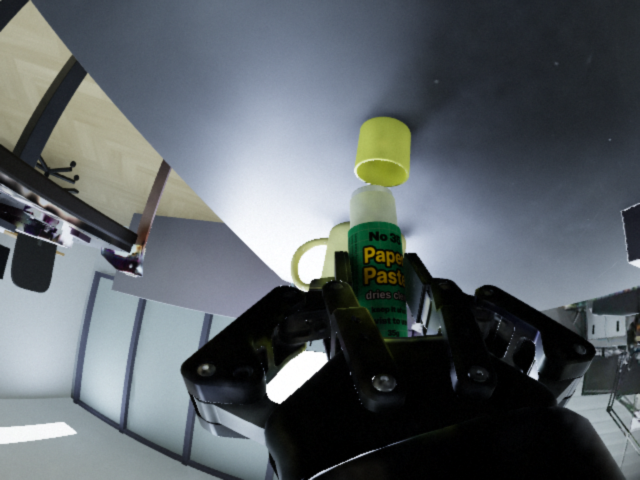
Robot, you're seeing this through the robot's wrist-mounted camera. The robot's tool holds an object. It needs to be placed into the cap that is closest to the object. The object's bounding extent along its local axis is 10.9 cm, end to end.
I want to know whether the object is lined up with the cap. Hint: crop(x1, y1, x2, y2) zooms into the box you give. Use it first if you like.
crop(260, 100, 500, 340)
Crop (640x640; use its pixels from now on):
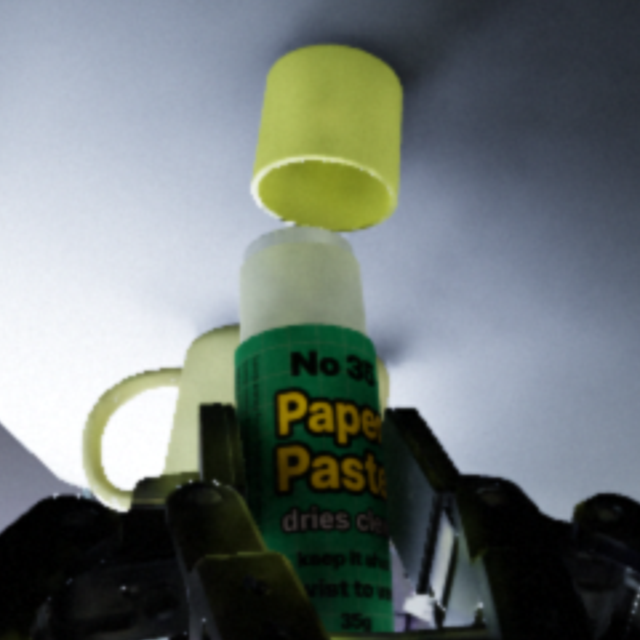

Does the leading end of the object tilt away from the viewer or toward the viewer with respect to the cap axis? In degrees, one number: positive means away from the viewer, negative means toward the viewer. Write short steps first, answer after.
If it were straight, the object would be seen about 64° from end-on
It's seen about 59° from end-on
Its rear end leans 64 - 59 = 5° toward the viewer, so its leading end points away from the viewer
=> 5

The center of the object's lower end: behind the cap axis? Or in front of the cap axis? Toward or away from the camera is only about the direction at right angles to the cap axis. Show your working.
Leading end at (298, 254), cap at (324, 197)
Gap along the axis ≈ 4.7 mm
Pushed straight in, it lands at (300, 236)
Its miss has a component of 41.6 px away from the viewer
Scale that way ≈ 2.25 px/mm
Offset = 41.6 / 2.25 = 18.5 mm
=> Behind

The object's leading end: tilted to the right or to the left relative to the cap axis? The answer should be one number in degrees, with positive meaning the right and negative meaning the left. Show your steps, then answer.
Leading end at (298, 254)
50 mm back along its center line: (310, 471)
If it were straight, that would be at (269, 475)
The difference has a component of 40.2 px to the right
At about 4.95 px/mm, that's 40.2 / 4.95 = 8.1 mm
Its rear end leans asin(8.1 / 50) = 9° that way, so its leading end points to the left
=> -9

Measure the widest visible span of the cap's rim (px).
134 px

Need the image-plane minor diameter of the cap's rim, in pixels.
67 px

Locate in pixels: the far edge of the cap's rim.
(320, 228)

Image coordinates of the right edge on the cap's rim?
(391, 205)

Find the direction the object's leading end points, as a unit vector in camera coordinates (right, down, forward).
[0.02, -0.92, 0.40]

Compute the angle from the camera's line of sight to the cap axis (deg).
59 degrees
